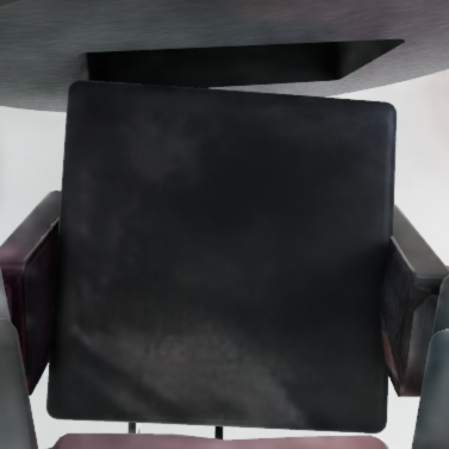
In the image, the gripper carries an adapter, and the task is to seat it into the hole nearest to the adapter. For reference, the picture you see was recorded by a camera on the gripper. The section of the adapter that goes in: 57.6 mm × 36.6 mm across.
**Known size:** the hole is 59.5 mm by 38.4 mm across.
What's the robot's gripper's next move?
Swing the adapter's rear end 9° to the right, pivoting on its leading end. Twist it 8° clockwise, as seen from its rear end. Shift the adapter 0.8 mm to the right and 2.4 mm away from the viewer. Then slide it straight in.
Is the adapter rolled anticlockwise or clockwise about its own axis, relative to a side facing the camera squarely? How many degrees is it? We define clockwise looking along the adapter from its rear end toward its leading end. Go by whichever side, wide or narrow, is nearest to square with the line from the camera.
1° clockwise
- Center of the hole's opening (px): (234, 69)
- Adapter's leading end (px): (233, 104)
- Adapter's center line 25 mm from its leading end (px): (224, 230)
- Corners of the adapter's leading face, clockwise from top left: (68, 74), (401, 100), (352, 125), (105, 107)
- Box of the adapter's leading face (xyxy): [68, 74, 401, 125]
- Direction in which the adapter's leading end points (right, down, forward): [0.07, -1.00, 0.07]
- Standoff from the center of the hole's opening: 7.5 mm
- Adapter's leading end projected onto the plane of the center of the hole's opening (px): (229, 67)
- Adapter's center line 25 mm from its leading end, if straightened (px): (245, 230)
